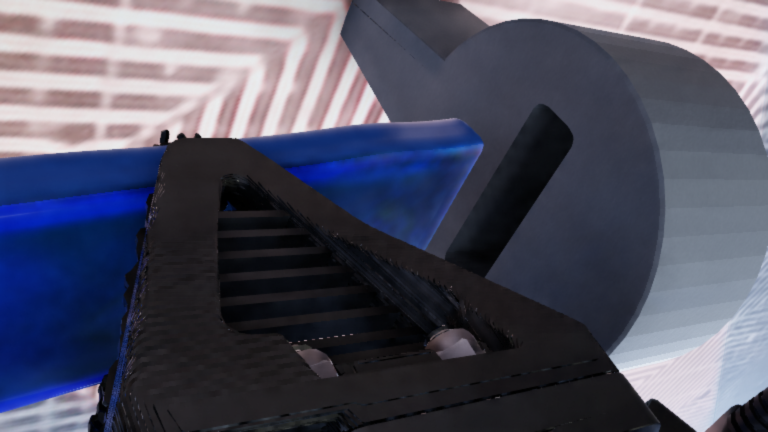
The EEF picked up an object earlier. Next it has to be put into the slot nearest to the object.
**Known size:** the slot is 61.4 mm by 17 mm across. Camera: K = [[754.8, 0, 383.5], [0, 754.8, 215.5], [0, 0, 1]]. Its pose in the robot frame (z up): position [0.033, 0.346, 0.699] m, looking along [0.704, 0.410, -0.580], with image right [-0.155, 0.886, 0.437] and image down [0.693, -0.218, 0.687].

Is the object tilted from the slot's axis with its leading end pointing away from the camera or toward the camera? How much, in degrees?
Away, 7°
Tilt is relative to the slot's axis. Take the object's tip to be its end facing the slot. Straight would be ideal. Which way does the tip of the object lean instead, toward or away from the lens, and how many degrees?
Away from the lens, 7°
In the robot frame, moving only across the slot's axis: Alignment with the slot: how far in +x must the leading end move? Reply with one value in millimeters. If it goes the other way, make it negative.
-2.5
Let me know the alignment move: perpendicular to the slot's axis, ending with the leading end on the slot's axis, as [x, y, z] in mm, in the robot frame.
[-2.5, 0.7, 1.3]
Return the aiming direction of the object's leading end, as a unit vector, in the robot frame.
[0.26, 0.95, -0.17]
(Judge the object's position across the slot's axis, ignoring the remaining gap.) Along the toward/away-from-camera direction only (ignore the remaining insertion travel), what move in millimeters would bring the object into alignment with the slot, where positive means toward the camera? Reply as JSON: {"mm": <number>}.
{"mm": 2.8}
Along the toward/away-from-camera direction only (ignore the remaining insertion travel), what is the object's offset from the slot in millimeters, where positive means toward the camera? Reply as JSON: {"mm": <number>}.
{"mm": -2.8}
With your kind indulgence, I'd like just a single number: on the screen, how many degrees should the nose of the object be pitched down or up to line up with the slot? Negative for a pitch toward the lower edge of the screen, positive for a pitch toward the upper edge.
-7°
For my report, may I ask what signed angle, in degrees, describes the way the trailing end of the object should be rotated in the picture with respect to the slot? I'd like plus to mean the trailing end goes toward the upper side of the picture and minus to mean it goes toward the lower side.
+7°
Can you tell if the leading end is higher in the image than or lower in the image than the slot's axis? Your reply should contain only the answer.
Lower
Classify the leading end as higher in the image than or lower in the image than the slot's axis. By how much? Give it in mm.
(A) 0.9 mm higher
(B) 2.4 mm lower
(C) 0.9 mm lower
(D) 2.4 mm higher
C
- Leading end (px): [430, 210]
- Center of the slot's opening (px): [502, 204]
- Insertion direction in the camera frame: [0.81, -0.02, 0.58]
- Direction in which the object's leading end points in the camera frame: [0.73, -0.14, 0.67]
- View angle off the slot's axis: 45°
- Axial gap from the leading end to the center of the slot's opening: 23.9 mm
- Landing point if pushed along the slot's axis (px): [495, 208]
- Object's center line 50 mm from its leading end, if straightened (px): [259, 214]
